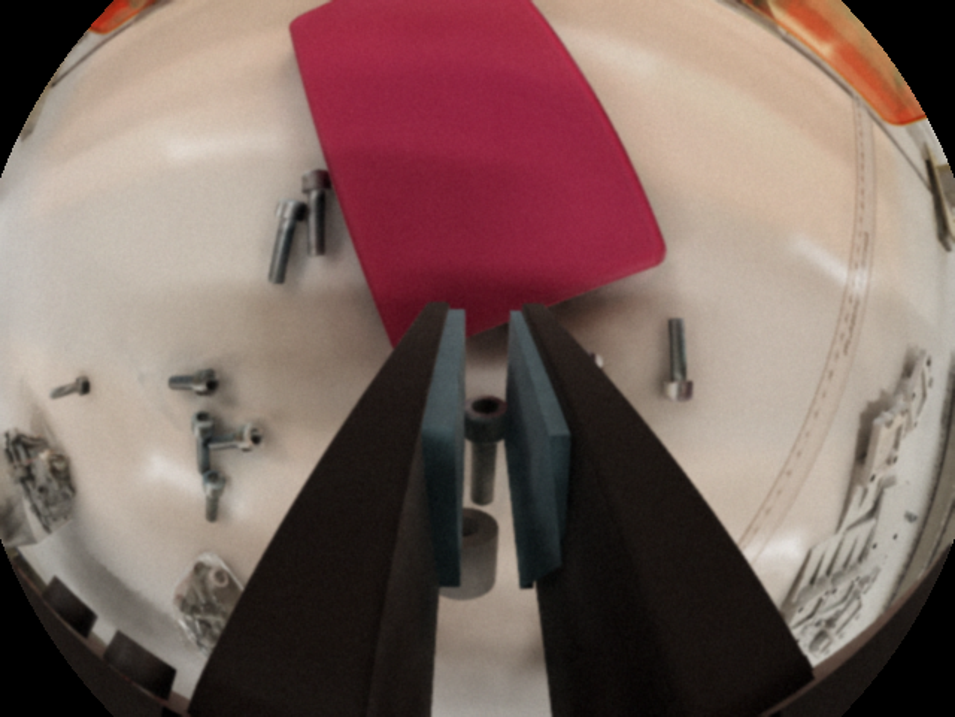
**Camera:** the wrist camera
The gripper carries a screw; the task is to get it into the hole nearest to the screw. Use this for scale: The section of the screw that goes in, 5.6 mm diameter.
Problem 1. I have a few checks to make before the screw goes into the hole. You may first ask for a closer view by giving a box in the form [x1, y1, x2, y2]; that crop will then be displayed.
[330, 410, 550, 630]
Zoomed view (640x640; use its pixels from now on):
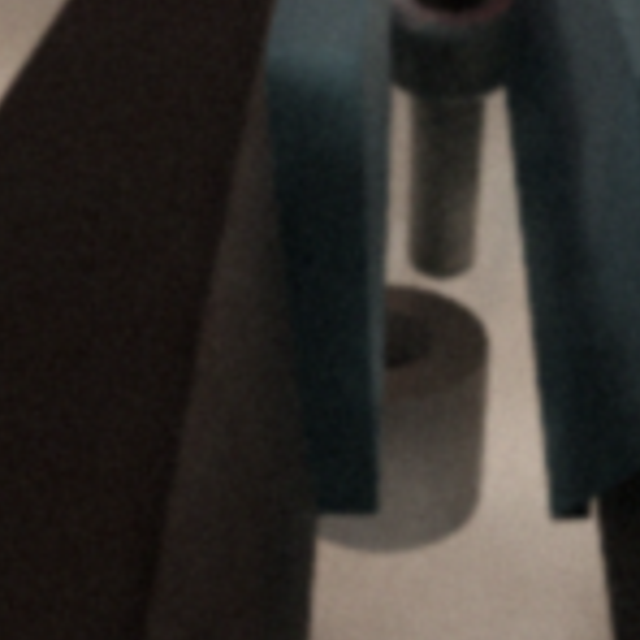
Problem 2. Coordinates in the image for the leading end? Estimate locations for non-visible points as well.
(441, 259)
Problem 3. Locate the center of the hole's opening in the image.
(382, 338)
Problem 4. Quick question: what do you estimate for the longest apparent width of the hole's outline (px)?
107
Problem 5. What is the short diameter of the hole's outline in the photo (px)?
59
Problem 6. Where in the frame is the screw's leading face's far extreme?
(441, 235)
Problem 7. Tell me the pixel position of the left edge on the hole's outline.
(328, 336)
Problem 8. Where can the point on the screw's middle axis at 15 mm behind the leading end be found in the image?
(446, 118)
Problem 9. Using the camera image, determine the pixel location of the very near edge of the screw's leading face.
(441, 283)
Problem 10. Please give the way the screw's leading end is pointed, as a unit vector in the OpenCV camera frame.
[-0.02, 0.92, 0.40]
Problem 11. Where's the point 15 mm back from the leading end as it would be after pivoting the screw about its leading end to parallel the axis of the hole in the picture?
(445, 91)
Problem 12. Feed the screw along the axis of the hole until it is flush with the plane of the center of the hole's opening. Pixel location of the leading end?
(440, 285)
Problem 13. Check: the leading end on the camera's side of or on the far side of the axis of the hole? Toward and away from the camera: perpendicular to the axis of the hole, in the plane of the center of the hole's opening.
far side
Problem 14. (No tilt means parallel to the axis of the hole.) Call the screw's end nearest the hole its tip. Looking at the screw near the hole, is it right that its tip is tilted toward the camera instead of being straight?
No
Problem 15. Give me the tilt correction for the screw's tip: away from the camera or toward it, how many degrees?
Toward the camera, 15.9°
